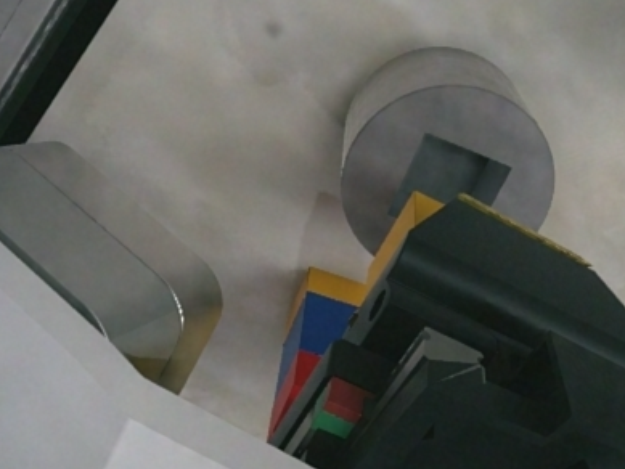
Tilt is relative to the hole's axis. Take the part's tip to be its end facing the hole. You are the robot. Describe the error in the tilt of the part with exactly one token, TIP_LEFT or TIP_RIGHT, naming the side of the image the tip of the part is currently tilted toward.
TIP_RIGHT
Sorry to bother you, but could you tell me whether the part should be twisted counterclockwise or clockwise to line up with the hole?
Counterclockwise
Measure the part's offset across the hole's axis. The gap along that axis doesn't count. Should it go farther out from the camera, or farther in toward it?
Farther in toward the camera, 7 mm.
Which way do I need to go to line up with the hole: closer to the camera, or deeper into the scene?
Closer to the camera.
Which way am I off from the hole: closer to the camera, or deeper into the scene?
Deeper into the scene.
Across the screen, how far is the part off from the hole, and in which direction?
8 mm to the left
